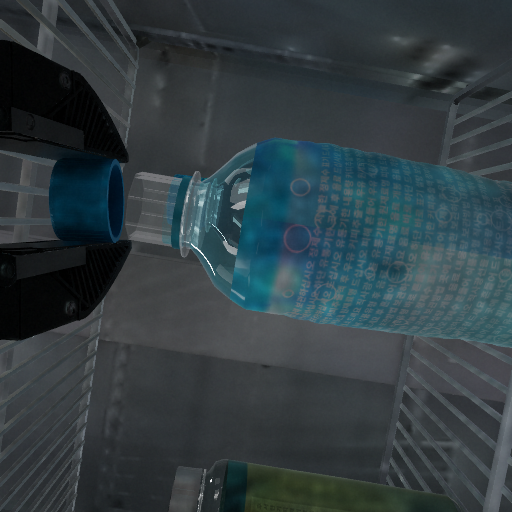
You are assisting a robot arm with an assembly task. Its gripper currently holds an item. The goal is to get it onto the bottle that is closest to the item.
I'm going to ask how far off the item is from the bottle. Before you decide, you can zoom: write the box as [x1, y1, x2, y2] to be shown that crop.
[40, 150, 180, 290]
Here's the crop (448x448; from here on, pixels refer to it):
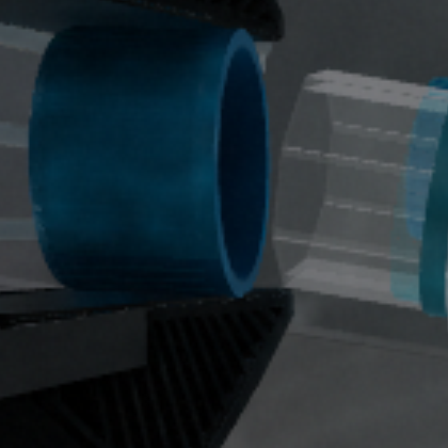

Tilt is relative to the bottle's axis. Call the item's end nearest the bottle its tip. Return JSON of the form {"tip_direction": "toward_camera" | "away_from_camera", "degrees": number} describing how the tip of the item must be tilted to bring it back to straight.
{"tip_direction": "toward_camera", "degrees": 4}

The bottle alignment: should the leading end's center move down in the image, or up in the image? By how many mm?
0.2 mm down

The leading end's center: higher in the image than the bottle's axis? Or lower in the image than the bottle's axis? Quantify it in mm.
0.2 mm higher

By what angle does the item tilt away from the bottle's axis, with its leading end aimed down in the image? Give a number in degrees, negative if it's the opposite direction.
-8

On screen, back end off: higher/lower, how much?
Lower, 8°

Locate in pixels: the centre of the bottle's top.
(305, 177)

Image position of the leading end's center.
(245, 165)

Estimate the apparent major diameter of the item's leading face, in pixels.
270

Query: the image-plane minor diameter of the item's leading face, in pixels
54

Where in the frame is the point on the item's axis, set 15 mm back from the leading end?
(114, 161)

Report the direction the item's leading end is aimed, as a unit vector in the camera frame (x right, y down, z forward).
[1.00, 0.02, 0.10]

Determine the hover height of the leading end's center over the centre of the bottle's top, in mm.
7.9

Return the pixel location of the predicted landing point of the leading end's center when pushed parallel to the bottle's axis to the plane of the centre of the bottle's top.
(311, 176)
